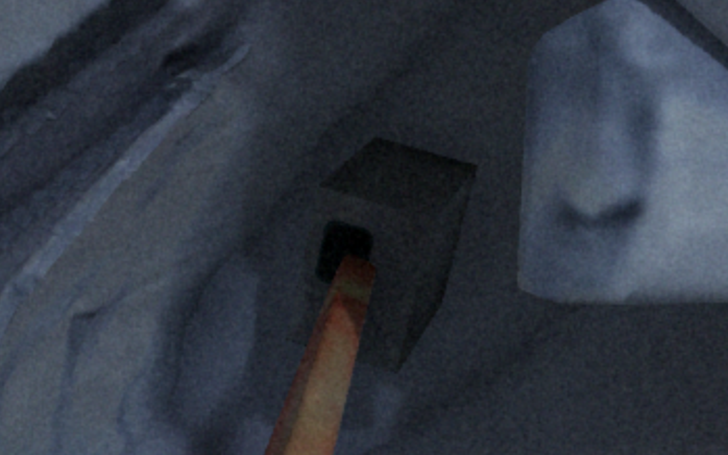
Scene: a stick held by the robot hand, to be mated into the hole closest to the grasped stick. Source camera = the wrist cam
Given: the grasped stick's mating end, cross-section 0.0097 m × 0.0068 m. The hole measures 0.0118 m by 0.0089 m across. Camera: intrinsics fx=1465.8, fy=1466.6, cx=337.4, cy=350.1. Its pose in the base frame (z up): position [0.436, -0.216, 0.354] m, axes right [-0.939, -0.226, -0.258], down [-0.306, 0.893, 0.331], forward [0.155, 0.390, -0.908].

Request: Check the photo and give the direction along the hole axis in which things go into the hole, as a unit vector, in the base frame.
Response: [0.00, 0.00, -1.00]

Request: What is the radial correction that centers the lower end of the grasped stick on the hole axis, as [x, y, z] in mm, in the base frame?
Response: [3.7, -0.5, 0.0]

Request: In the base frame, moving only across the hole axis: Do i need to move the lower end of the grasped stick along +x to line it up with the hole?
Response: yes

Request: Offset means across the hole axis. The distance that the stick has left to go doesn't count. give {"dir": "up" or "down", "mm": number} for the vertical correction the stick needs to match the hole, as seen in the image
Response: {"dir": "up", "mm": 1.4}

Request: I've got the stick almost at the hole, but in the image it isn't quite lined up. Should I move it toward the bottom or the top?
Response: top

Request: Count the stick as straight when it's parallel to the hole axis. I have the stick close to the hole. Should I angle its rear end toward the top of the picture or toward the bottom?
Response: Top

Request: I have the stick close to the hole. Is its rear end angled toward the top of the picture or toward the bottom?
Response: Bottom

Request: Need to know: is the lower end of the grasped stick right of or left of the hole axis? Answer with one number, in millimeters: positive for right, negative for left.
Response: 3.5

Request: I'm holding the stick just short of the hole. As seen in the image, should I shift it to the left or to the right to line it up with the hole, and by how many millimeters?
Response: To the left, 3.5 mm

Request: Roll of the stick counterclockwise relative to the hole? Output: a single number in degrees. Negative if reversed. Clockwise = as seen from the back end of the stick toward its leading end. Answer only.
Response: -17

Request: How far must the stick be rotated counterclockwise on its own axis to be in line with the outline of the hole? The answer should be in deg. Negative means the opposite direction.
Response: 17

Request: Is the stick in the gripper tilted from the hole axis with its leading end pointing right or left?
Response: left

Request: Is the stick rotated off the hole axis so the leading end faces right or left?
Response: left
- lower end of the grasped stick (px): (357, 268)
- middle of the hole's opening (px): (344, 255)
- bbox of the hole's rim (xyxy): [316, 221, 372, 289]
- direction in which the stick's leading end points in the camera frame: [0.13, -0.40, 0.91]
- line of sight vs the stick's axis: 22°
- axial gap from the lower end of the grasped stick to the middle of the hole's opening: 3.4 mm
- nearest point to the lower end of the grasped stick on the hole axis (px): (339, 260)
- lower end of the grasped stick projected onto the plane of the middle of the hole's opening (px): (361, 263)
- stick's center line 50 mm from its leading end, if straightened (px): (282, 354)
